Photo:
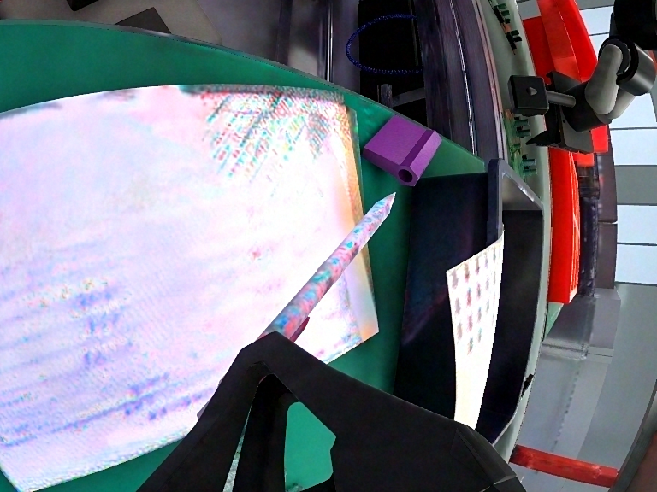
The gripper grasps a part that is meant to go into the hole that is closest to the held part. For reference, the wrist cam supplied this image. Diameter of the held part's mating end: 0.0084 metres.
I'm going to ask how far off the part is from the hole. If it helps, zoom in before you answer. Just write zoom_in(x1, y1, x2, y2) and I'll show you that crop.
zoom_in(350, 130, 470, 250)
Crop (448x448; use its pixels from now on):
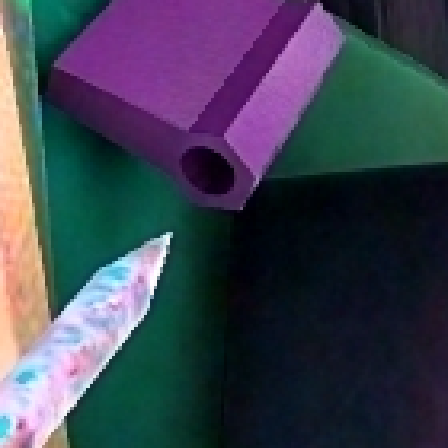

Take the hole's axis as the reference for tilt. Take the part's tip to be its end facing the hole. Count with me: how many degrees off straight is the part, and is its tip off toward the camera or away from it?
10 degrees, away from the camera.
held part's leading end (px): (169, 234)
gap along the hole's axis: 0.0218 m

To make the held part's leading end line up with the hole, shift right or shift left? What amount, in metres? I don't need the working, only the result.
left, 0.0007 m

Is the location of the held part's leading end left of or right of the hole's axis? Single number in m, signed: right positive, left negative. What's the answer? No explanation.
+0.0007
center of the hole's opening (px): (207, 171)
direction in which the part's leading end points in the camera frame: [0.54, -0.61, 0.58]

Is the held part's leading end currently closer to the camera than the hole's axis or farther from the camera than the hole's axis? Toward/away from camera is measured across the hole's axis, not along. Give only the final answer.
closer
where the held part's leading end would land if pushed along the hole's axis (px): (229, 148)
